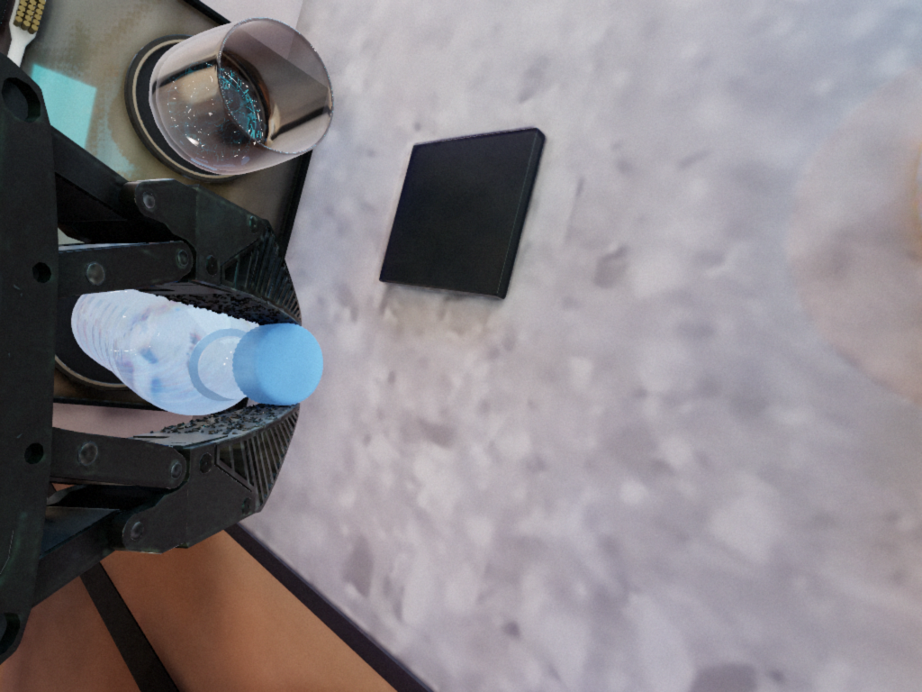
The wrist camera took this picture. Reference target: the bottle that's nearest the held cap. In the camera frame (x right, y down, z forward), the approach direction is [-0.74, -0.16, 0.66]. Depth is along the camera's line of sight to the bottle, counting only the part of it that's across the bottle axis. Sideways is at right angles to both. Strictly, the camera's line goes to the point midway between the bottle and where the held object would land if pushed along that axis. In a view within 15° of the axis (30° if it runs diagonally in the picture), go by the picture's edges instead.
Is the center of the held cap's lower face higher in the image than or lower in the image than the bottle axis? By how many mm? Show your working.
Leading end at x=269, y=364, bottle at x=239, y=369
Gap along the axis ≈ 25.5 mm
Pushed straight on, it lands at x=239, y=352
Its miss has a component of 15.7 px up in the image
Scale that way ≈ 2.45 px/mm
Offset = 15.7 / 2.45 = 6.4 mm
Answer: Higher, 6.4 mm
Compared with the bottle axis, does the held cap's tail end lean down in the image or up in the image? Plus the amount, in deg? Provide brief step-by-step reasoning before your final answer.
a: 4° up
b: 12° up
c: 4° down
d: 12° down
Leading end at x=269, y=364
10 mm back along its center line: x=285, y=364
If it were straight, that would be at x=282, y=369
The difference has a component of 5.8 px up in the image
At about 2.74 px/mm, that's 5.8 / 2.74 = 2.1 mm
Its tail end leans asin(2.1 / 10) = 12° that way, so its leading end points down in the image
Answer: b
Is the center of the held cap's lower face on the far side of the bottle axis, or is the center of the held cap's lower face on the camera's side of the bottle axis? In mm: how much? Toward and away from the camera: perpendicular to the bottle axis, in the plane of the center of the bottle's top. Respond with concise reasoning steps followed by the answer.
Leading end at x=269, y=364, bottle at x=239, y=369
Gap along the axis ≈ 25.5 mm
Pushed straight on, it lands at x=239, y=352
Its miss has a component of 6.9 px towards the camera
Scale that way ≈ 2.3 px/mm
Offset = 6.9 / 2.3 = 3.0 mm
Answer: Camera's side, 3.0 mm
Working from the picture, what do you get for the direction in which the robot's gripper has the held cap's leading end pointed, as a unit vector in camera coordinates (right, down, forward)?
[-0.82, 0.02, 0.57]
